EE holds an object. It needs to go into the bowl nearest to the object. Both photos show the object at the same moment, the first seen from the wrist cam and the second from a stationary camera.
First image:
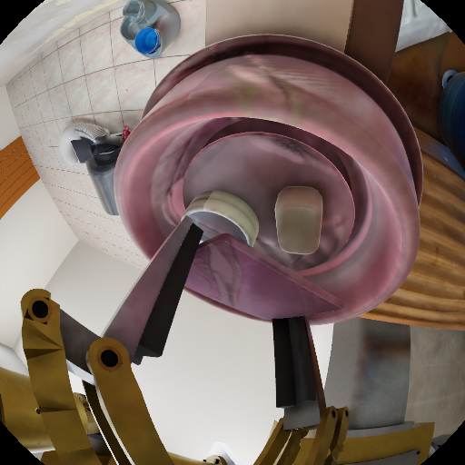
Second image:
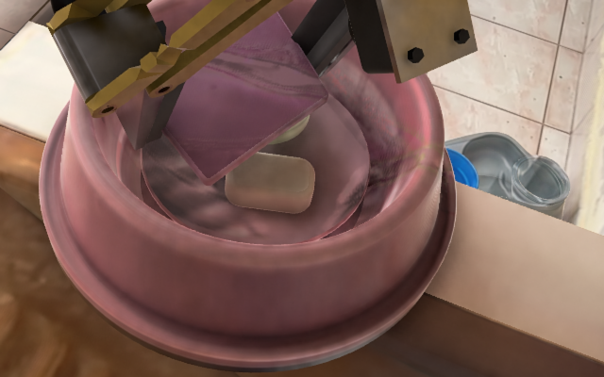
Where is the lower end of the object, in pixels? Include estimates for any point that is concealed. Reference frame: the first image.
x=243, y=282
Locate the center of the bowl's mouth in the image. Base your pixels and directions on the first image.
x=245, y=267
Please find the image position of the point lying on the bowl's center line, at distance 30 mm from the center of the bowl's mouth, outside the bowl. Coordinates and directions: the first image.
x=227, y=320
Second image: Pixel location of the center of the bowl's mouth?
x=262, y=98
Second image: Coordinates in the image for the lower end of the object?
x=234, y=87
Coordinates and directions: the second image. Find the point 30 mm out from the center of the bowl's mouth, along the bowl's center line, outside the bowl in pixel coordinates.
x=268, y=49
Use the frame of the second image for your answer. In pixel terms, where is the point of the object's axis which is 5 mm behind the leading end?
x=235, y=79
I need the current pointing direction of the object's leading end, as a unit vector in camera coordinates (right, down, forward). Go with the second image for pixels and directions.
[-0.13, 0.57, 0.82]
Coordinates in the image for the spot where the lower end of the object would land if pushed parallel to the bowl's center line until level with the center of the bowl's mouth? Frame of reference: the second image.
x=234, y=90
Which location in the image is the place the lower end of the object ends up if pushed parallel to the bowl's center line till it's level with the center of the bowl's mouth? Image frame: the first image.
x=244, y=279
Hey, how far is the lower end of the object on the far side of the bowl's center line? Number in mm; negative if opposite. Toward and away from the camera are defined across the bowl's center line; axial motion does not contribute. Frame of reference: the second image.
3
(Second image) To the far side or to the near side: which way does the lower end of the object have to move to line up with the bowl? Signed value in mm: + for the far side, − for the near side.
-3
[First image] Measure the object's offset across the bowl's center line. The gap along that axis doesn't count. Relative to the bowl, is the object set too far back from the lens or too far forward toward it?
Too far back from the lens, 13 mm.
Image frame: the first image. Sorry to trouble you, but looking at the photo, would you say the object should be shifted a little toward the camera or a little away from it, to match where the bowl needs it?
toward
